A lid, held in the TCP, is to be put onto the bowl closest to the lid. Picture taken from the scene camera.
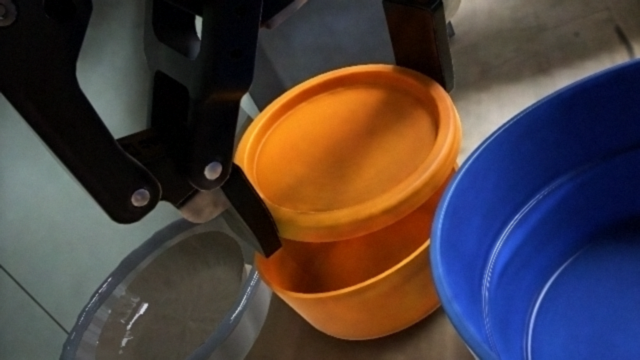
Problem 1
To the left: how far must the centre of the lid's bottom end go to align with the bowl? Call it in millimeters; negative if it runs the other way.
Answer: 7.3
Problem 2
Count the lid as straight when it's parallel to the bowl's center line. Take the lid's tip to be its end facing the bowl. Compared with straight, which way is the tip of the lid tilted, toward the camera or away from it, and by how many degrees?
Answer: Away from the camera, 15.0°
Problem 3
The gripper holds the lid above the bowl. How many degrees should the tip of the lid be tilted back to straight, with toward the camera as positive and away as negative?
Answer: +15.0°
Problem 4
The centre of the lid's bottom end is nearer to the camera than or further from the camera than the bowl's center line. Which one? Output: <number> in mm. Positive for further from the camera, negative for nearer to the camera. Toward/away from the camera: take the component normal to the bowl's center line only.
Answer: 11.9
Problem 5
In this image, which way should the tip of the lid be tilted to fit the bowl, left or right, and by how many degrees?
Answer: Right, 5.4 degrees
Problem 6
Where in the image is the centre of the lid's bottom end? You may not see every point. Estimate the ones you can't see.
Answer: [343, 148]
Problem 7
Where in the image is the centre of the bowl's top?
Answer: [352, 210]
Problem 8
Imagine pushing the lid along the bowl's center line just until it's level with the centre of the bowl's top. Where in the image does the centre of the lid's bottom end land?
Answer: [362, 184]
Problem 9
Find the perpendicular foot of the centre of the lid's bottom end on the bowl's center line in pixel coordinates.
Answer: [332, 173]
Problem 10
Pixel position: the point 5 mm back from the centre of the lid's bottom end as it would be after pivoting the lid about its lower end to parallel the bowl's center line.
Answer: [337, 136]
